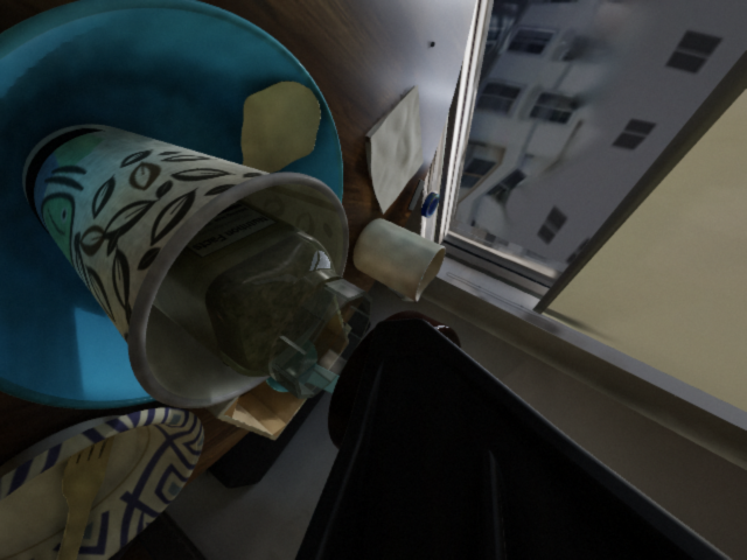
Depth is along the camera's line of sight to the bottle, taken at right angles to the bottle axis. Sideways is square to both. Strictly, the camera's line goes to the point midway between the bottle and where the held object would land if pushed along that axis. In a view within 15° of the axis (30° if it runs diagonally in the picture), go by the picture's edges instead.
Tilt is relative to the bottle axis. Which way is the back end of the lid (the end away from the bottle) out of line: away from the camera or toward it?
Toward it
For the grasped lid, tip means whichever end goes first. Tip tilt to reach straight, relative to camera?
20.0° toward the camera.
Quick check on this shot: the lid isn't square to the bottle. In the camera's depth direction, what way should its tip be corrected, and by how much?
Toward the camera, 20.0°
